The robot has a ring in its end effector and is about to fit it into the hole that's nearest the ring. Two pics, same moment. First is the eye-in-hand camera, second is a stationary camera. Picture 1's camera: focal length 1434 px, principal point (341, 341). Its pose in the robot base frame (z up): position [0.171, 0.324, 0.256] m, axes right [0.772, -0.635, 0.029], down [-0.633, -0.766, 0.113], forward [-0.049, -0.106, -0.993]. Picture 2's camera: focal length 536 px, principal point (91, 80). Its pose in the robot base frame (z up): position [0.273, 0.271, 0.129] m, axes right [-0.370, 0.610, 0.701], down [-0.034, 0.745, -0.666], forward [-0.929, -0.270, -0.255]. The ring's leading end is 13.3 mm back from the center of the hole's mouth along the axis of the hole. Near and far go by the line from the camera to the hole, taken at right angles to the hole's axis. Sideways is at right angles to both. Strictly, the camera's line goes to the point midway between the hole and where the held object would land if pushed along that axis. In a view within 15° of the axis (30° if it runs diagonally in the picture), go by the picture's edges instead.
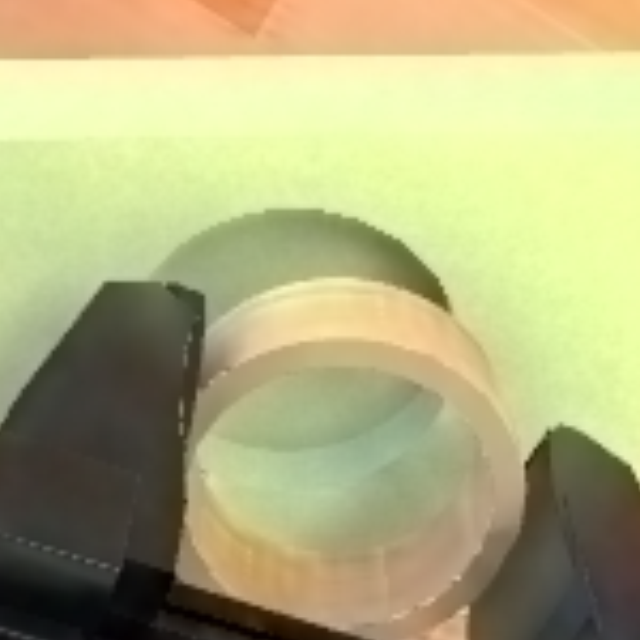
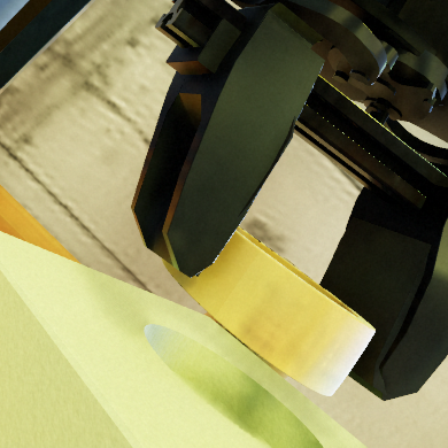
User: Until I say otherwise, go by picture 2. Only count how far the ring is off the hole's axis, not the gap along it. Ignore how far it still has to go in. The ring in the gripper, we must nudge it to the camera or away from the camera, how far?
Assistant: Away from the camera, 3.0 mm.

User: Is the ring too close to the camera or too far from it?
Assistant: Too close

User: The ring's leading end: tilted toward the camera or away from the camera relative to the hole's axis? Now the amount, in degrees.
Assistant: Away, 1.7 degrees

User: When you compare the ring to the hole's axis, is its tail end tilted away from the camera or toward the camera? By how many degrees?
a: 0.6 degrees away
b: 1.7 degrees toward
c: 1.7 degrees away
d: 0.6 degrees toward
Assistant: b

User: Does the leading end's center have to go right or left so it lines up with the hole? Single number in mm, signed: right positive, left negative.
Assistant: +4.5

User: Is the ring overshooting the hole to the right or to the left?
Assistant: left

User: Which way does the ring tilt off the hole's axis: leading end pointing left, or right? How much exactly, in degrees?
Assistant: Left, 5.7 degrees

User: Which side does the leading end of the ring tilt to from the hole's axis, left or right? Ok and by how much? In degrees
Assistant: Left, 5.7 degrees

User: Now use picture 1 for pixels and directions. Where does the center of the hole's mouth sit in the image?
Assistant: (292, 358)

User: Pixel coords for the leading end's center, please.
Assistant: (336, 435)

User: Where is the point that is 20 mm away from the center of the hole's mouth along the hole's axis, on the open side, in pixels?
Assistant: (296, 454)

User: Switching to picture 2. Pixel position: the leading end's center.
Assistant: (241, 318)

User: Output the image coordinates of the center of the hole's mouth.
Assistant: (231, 387)

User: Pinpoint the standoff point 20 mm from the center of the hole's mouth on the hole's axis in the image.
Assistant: (276, 301)

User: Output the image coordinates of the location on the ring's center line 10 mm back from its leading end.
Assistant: (268, 279)

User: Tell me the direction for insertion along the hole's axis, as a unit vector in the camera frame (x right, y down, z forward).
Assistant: [-0.51, 0.85, -0.10]

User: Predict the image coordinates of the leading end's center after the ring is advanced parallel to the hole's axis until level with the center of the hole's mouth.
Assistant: (210, 375)

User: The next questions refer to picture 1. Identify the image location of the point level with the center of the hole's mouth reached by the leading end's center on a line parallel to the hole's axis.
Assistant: (330, 373)

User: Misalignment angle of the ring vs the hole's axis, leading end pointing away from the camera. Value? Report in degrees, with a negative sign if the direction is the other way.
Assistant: +5.8

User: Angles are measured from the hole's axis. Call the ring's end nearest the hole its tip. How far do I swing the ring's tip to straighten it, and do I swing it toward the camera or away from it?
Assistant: 5.8°, toward the camera

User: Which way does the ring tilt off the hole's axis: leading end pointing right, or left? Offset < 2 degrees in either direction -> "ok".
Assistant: ok

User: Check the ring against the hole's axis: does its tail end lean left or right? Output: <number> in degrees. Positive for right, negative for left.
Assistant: -1.1
